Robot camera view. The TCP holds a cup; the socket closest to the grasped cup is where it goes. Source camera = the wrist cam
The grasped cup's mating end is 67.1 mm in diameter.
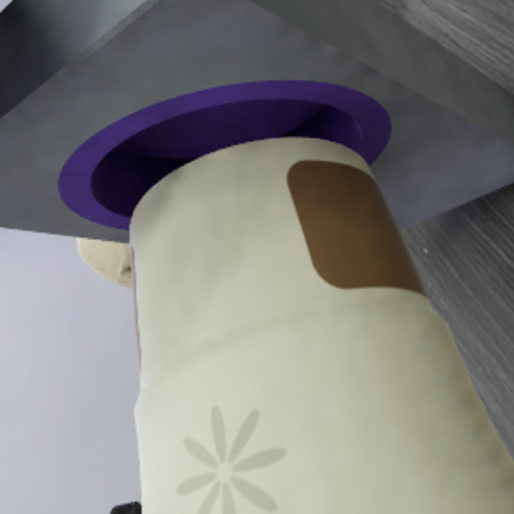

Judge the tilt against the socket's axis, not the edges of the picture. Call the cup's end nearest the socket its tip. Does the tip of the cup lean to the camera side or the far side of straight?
It leans to the far side, by 8°.
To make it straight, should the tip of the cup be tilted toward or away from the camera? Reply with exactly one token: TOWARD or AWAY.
TOWARD
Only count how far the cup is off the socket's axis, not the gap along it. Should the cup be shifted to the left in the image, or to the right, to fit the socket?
It should be shifted to the left.
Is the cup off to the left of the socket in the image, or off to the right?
It's off to the right.
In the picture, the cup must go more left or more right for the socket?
More left
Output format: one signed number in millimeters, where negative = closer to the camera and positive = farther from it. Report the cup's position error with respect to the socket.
6.8
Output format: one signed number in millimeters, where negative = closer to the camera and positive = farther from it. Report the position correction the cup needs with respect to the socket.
-6.8
